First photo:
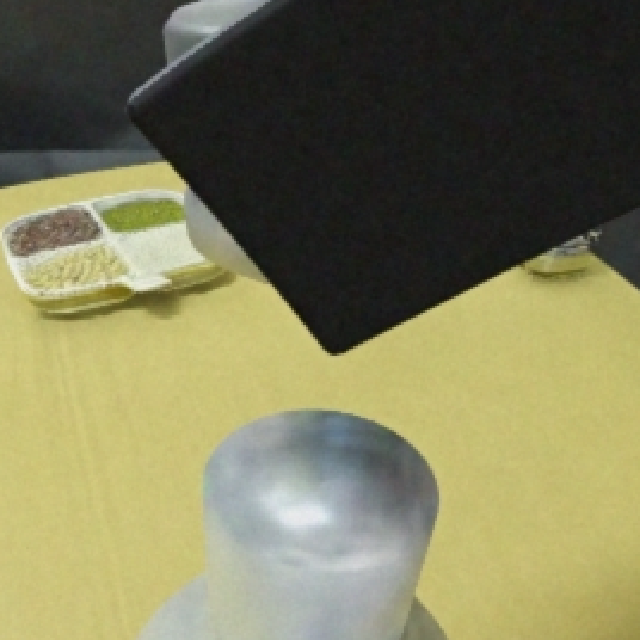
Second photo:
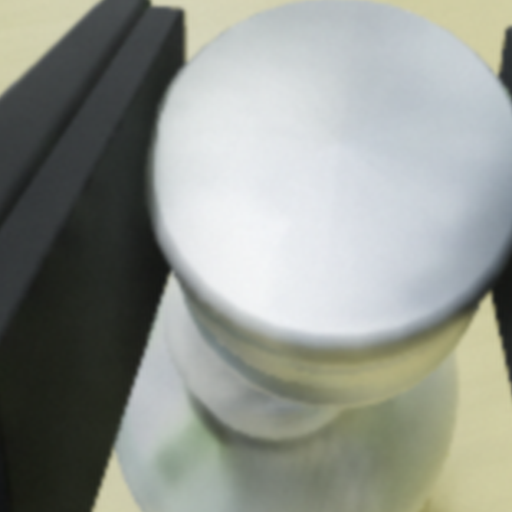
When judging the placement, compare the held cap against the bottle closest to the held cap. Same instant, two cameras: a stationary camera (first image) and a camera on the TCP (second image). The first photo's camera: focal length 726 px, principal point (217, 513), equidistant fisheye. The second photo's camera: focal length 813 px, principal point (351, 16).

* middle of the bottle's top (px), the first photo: (322, 483)
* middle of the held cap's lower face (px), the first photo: (336, 230)
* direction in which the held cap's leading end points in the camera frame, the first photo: [0.08, 0.69, 0.72]
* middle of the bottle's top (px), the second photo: (272, 304)
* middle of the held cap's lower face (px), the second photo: (332, 247)
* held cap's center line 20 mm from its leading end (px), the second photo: (339, 157)
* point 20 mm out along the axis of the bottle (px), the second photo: (264, 261)
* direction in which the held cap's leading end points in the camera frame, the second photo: [-0.04, 0.58, 0.82]
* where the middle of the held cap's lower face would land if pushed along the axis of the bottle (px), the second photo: (328, 309)
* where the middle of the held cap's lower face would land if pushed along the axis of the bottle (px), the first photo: (319, 442)
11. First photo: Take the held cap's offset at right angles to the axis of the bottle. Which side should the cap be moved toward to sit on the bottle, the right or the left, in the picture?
right
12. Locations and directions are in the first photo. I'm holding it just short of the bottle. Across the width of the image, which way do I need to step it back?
To the right.
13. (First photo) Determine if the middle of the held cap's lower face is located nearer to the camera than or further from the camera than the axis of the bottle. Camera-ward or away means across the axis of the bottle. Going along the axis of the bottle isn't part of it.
further
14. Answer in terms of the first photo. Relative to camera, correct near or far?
Near
